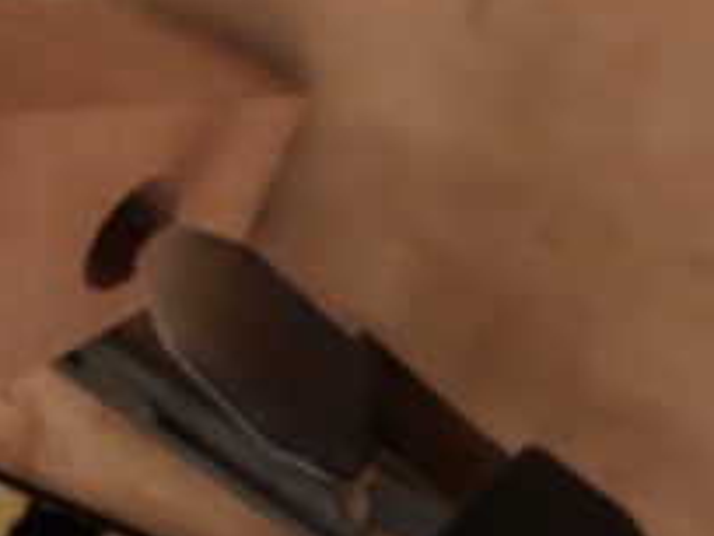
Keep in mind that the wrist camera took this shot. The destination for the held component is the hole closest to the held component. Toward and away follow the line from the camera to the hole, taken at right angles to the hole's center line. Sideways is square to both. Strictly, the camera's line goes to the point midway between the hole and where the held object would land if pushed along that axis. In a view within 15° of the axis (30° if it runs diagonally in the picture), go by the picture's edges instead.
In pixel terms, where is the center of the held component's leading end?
(158, 246)
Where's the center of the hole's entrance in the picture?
(136, 233)
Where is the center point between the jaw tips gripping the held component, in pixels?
(543, 509)
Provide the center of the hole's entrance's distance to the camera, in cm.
8.8 cm
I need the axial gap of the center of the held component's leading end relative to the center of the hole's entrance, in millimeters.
3.3 mm
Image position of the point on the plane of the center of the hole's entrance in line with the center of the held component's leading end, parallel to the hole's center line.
(141, 235)
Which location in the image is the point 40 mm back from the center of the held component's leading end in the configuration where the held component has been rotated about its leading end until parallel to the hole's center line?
(394, 404)
